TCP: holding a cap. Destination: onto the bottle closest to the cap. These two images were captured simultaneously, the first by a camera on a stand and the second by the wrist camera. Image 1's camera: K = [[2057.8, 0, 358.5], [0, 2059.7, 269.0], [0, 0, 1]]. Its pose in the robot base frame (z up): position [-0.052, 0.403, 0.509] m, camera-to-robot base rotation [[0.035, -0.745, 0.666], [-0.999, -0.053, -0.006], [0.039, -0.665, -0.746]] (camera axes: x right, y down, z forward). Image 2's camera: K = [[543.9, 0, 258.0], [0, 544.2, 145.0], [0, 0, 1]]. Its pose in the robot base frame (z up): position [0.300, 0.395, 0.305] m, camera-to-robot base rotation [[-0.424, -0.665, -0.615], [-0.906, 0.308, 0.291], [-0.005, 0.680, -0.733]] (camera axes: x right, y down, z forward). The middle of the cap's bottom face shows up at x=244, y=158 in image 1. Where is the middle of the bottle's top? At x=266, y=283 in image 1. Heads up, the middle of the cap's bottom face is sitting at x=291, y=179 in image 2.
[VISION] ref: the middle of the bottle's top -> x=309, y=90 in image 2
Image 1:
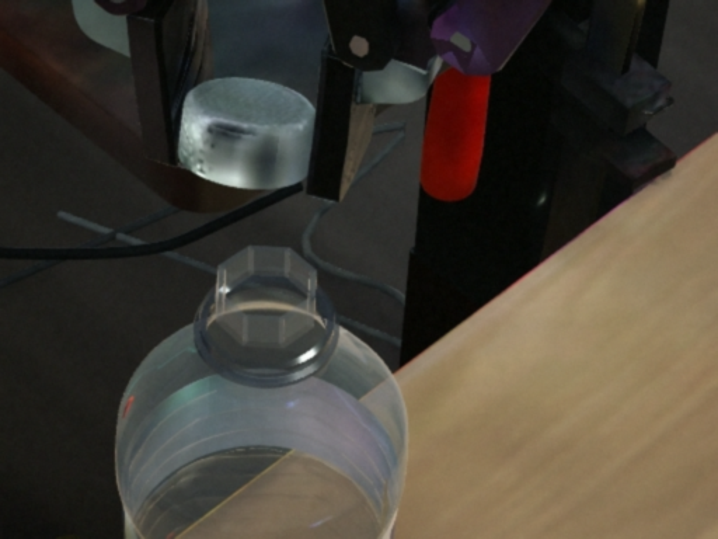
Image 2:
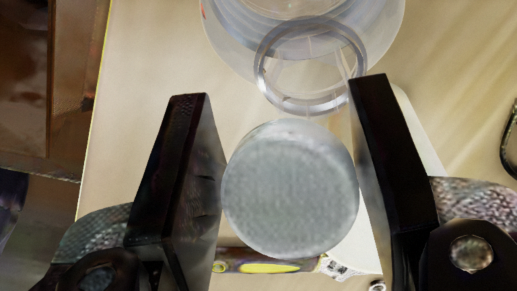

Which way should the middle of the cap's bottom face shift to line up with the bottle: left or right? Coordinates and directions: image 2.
Right
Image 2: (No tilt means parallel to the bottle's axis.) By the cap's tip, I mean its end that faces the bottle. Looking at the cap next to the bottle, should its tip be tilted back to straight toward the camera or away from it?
Its tip should be tilted back toward the camera.
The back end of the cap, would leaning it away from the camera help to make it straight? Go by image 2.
Yes
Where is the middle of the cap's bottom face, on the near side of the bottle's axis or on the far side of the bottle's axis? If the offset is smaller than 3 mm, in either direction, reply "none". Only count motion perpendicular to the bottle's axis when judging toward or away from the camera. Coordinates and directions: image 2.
none
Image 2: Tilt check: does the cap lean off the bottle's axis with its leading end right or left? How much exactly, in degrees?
1 degree right
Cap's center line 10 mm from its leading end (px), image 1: x=250, y=110
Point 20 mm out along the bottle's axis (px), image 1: x=267, y=214
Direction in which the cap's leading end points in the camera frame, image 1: [-0.14, 0.88, 0.46]
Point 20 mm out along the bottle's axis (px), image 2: x=315, y=145
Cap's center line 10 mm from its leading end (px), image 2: x=290, y=202
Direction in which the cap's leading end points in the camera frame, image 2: [0.07, -0.37, 0.93]
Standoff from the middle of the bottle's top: 31 mm
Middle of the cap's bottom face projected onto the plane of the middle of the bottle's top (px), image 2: x=286, y=85
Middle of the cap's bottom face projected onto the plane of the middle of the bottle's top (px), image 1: x=244, y=268
